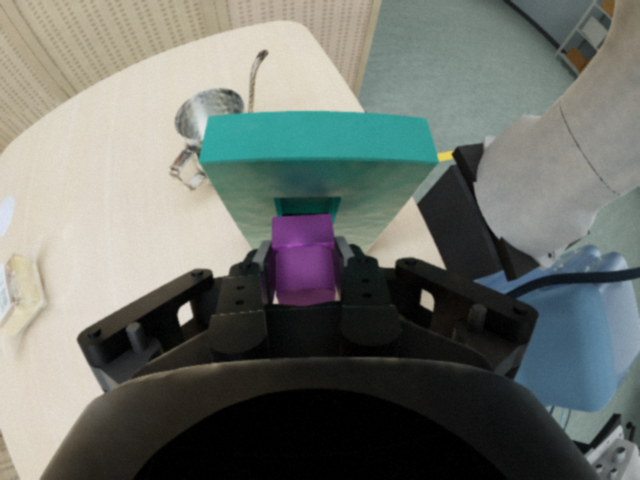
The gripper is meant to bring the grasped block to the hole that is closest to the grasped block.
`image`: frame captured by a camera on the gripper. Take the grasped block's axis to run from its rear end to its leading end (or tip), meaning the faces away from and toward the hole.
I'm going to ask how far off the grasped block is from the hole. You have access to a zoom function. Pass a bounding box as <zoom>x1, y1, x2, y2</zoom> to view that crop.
<zoom>190, 160, 360, 330</zoom>
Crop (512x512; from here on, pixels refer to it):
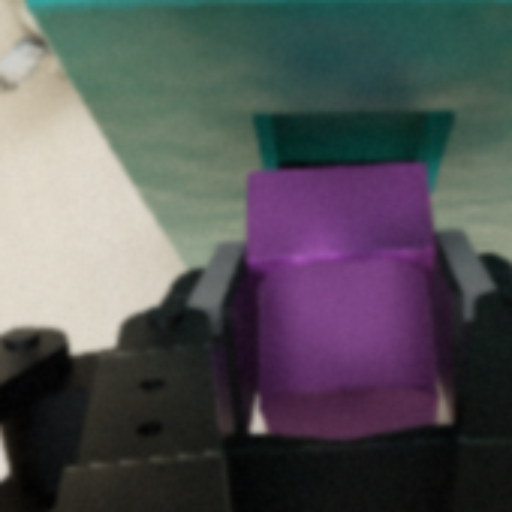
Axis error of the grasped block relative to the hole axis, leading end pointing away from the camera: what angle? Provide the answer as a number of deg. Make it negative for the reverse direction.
14
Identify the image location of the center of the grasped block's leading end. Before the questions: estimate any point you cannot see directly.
(342, 260)
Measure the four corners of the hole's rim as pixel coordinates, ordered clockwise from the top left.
(251, 113), (456, 111), (420, 231), (277, 234)
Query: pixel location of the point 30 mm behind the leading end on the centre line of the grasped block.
(350, 401)
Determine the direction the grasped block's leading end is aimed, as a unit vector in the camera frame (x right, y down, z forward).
[-0.07, -0.85, 0.52]
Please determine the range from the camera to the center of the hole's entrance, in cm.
17.5 cm
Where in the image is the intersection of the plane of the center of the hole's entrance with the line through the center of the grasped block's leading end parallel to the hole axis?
(340, 178)
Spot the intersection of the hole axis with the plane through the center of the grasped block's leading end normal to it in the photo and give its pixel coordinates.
(353, 264)
